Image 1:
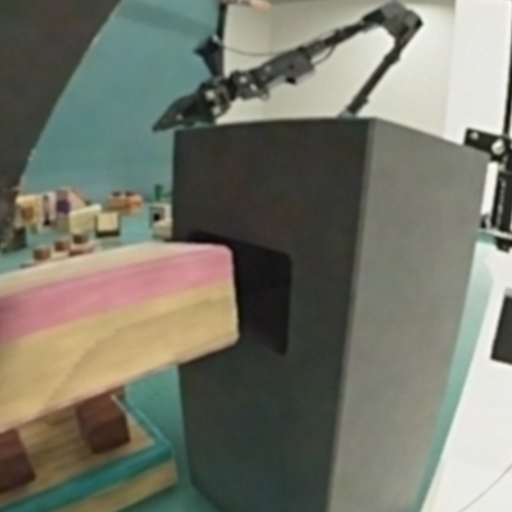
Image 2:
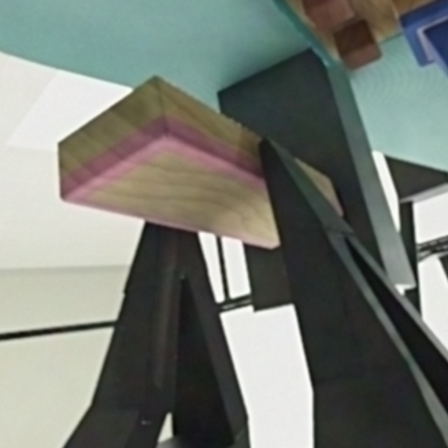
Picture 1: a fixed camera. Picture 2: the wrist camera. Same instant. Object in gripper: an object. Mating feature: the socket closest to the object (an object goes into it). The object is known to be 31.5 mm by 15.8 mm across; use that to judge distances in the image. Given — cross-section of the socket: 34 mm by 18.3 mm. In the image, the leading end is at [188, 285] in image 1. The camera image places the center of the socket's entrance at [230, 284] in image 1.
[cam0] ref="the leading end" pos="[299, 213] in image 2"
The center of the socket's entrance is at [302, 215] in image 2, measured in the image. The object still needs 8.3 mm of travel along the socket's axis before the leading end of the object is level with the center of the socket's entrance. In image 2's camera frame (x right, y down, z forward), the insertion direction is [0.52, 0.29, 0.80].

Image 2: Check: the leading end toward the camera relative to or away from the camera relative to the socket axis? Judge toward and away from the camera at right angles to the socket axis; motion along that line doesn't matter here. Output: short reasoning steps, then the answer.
Image 2: leading end at [299, 213], socket at [302, 215]
Image 1: leading end at [188, 285], socket at [230, 284]
Let g be the gap along the axis, d the offset away from image 2's camera, and s the offset downward in image 2
s ≈ -0.3 mm
In image 2 it looks 1.4 mm out along the axis: 0.42 g + 0.91 d = 1.4
In image 1 it looks 7.8 mm out along the axis: 0.83 g - 0.34 d - 0.45 s = 7.8
Solving: g = 8.3 mm, d = -2.3 mm
Answer: toward
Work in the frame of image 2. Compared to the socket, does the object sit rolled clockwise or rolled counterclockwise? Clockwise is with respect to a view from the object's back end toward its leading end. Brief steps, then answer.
Across its leading end, its midline runs from [292, 194] to [306, 233]
Matched to the socket, that would run from [295, 193] to [304, 234]
So it's rolled about 7° counterclockwise
Answer: counterclockwise
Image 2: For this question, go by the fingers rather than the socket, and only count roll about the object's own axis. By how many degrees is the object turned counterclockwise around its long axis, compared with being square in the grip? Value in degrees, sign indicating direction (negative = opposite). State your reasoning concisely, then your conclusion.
Across its leading end, its midline runs from [292, 194] to [306, 233]
Square in the fingers, that would run from [295, 193] to [304, 234]
So it's rolled about 7° counterclockwise
Answer: +7
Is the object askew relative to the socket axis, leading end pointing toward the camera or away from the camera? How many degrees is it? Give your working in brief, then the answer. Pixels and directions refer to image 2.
If it were straight, the object would be seen about 25° from end-on
It's seen about 26° from end-on
Its back end leans 26 - 25 = 1° away from the camera, so its leading end points toward the camera
Answer: toward, 1°
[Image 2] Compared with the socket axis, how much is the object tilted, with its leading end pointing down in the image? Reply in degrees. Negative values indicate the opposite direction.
+1
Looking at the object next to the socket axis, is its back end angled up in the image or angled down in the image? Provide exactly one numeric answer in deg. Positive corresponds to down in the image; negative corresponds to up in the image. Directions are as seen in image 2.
-1
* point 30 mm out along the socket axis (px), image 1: [81, 319]
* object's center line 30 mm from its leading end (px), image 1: [31, 328]
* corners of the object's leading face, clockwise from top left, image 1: [148, 241], [233, 246], [242, 342], [157, 312]
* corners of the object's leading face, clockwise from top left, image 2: [259, 210], [328, 177], [344, 216], [270, 249]
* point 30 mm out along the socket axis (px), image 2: [267, 203]
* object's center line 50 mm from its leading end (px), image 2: [225, 185]
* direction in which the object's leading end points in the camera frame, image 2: [0.53, 0.31, 0.79]
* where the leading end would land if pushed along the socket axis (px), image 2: [308, 216]
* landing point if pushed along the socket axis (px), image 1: [224, 277]
